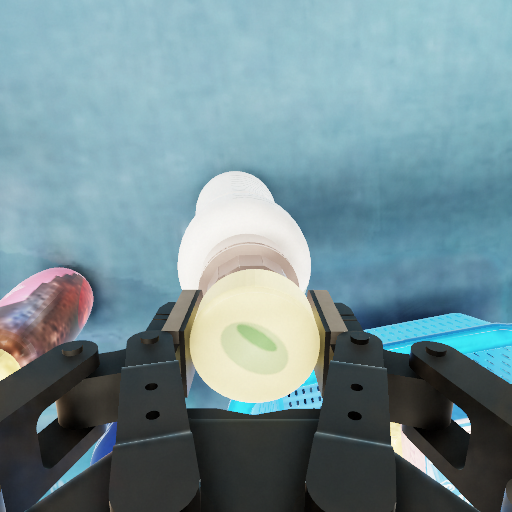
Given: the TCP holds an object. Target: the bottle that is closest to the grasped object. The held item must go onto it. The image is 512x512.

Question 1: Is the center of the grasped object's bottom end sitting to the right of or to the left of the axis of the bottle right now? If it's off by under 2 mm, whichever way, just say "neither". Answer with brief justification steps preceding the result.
Leading end at [254, 322], bottle at [251, 308]
Gap along the axis ≈ 12.6 mm
Pushed straight on, it lands at [252, 308]
Its miss has a component of 0.6 px right
Scale that way ≈ 2.67 px/mm
Offset = 0.6 / 2.67 = 0.2 mm
Final answer: neither
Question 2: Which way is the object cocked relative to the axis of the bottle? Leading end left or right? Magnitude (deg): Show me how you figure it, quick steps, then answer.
Leading end at [254, 322]
10 mm back along its center line: [254, 336]
If it were straight, that would be at [257, 336]
The difference has a component of 2.3 px left
At about 3.1 px/mm, that's 2.3 / 3.1 = 0.7 mm
Its back end leans asin(0.7 / 10) = 4° that way, so its leading end points right
Final answer: Right, 4°
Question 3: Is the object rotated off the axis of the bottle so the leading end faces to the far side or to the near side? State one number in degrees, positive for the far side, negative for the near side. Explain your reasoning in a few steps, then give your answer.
If it were straight, the object would be seen about 26° from end-on
It's seen about 26° from end-on
Its back end leans 26 - 26 = 0°
Final answer: 0
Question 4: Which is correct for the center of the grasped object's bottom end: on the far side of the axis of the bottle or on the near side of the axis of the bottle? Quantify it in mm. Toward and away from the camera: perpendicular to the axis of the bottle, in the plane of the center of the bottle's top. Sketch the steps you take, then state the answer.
Leading end at [254, 322], bottle at [251, 308]
Gap along the axis ≈ 12.6 mm
Pushed straight on, it lands at [252, 308]
Its miss has a component of 0.1 px to the near side
Scale that way ≈ 2.46 px/mm
Offset = 0.1 / 2.46 = 0.0 mm
Final answer: 0.0 mm
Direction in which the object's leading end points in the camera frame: [0.00, -0.29, 0.96]
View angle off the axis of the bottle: 24°
